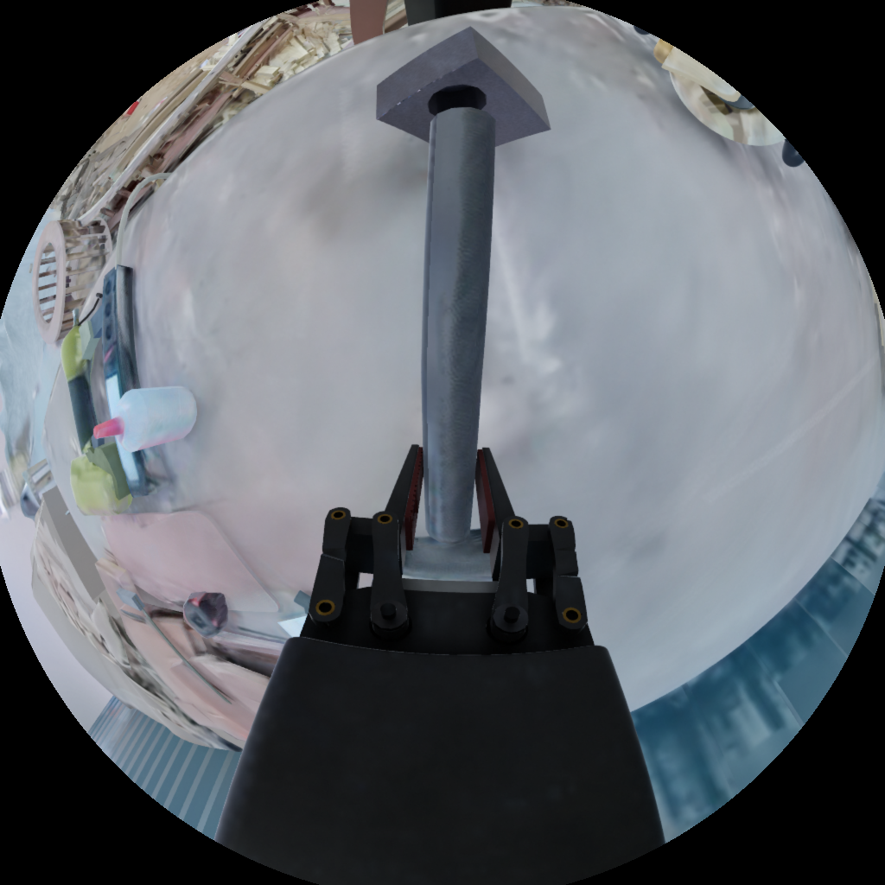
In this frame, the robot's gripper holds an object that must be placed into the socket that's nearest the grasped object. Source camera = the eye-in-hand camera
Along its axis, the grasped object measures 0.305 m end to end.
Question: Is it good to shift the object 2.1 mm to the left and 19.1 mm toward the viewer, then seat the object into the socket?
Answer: Not yet. That move goes the wrong way. Tilt the object's back end 6° to the right and 6° toward the viewer, pivoting on its leading end. Move the object 2.1 mm to the left and 19.1 mm away from the viewer. Then guide it straight in.
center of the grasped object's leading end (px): (463,123)
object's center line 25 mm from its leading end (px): (462,157)
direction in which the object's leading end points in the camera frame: [0.03, -0.91, -0.41]
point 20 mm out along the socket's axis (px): (459,122)
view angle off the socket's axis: 46°
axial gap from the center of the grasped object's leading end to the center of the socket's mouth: 37.3 mm
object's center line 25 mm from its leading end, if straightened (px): (466,154)
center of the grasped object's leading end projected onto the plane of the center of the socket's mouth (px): (457,84)
